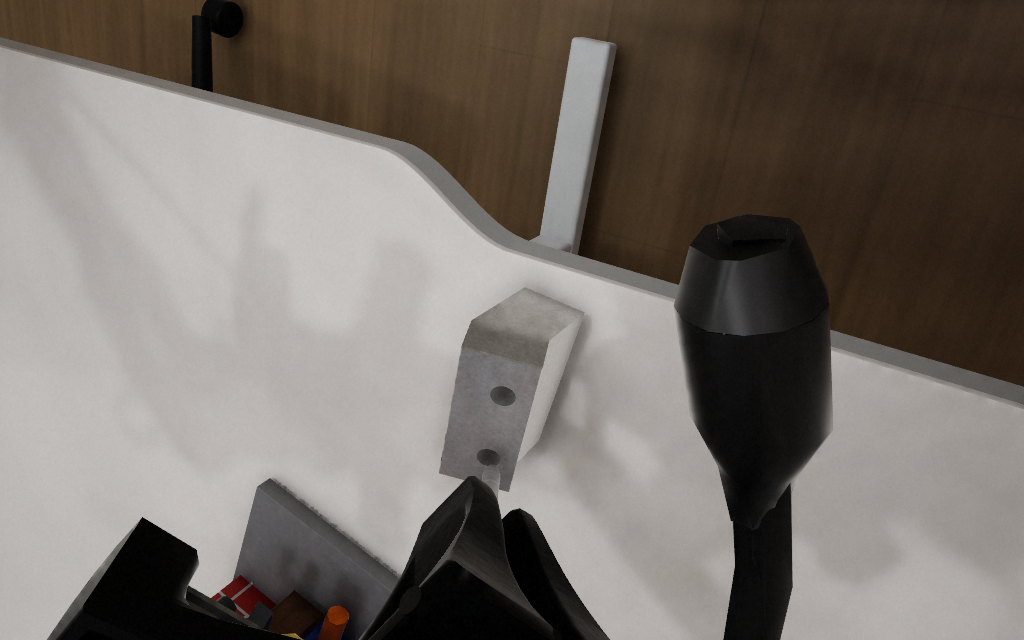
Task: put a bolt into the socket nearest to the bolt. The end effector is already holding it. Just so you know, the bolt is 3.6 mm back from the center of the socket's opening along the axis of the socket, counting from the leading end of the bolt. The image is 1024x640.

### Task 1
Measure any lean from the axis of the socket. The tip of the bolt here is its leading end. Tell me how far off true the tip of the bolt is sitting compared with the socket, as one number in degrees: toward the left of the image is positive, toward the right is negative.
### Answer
5°
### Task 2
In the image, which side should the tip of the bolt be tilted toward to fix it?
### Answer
Right
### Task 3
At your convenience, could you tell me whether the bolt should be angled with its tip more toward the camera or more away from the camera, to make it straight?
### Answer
Toward
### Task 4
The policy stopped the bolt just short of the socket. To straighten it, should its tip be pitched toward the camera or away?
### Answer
Its tip should be pitched toward the camera.
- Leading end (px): (492, 467)
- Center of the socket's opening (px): (488, 457)
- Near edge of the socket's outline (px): (490, 449)
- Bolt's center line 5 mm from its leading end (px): (491, 476)
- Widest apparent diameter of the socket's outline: 24 px
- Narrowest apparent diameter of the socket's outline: 17 px
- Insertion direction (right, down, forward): [0.18, -0.58, 0.79]
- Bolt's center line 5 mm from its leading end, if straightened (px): (489, 478)
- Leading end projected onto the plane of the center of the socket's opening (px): (494, 459)
